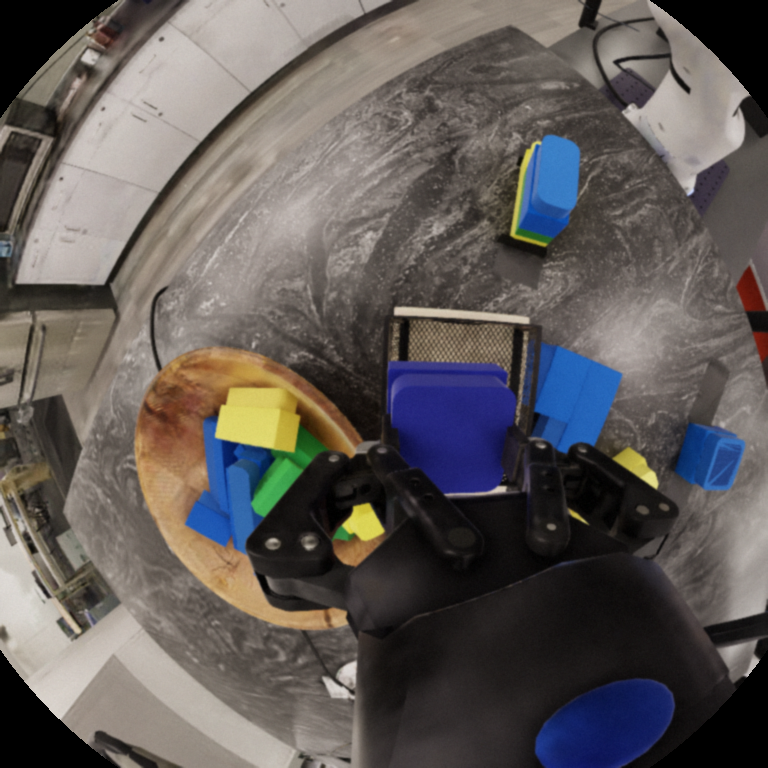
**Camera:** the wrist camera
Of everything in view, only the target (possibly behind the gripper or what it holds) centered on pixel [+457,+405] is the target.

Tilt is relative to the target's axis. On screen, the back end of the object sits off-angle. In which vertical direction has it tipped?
Down
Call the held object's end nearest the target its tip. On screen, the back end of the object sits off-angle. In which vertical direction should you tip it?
Up
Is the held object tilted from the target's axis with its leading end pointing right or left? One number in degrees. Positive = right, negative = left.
-12
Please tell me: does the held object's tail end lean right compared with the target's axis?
Yes
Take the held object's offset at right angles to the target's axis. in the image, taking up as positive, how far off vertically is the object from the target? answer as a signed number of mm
-2.8 mm
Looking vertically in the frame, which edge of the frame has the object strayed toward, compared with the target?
The bottom edge
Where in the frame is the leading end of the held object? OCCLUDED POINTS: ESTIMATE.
(440, 414)
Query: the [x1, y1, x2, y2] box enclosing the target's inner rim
[382, 317, 537, 485]
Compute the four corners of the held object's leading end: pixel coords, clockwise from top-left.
(388, 360), (497, 363), (484, 458), (386, 459)
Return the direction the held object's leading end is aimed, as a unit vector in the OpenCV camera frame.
[0.01, -0.31, 0.95]
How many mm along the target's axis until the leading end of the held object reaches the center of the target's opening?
Can't tell exactly from nearly end-on: roughly 11 to 32 mm. A side view would settle it.
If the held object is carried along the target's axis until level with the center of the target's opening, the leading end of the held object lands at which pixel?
(441, 408)
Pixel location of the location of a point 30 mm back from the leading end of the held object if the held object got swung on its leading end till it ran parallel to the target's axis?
(437, 428)
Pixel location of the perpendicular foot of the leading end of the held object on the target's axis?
(458, 410)
